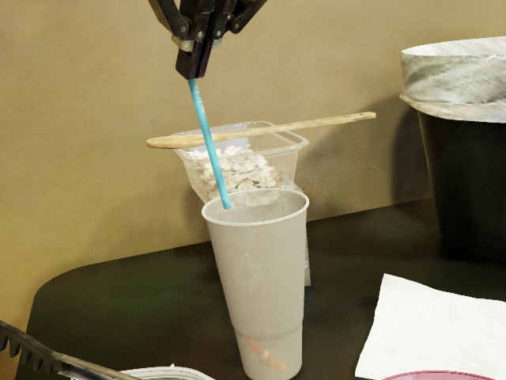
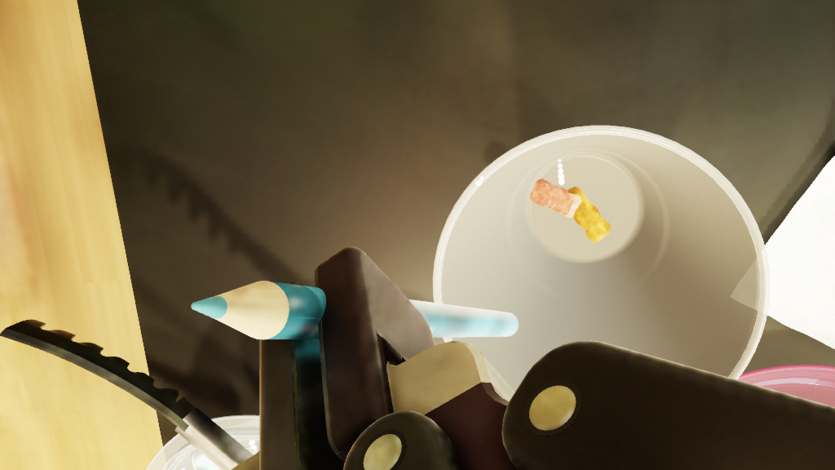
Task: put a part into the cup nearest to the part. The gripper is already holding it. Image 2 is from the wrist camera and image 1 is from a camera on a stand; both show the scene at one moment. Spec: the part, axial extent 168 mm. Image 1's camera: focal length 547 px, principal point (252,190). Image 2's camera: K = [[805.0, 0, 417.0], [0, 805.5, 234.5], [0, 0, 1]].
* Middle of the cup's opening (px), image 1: (255,204)
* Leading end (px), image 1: (228,208)
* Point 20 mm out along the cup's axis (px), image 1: (252,183)
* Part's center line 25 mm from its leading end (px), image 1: (220,181)
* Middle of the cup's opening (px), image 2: (595,291)
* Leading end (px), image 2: (507,324)
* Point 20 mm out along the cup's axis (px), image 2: (597,309)
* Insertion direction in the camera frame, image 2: [0.18, -0.18, 0.97]
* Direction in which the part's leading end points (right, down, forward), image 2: [0.31, 0.12, 0.95]
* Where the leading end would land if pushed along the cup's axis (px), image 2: (508,321)
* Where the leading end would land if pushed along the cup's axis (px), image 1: (228,211)
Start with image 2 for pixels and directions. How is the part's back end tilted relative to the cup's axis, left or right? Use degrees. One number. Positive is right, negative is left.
-9
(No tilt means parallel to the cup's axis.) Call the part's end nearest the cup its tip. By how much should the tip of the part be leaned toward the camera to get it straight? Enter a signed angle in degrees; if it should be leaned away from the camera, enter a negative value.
17°
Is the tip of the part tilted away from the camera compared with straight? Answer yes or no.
yes
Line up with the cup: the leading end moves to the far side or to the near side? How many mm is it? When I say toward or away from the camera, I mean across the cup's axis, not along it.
12 mm to the near side
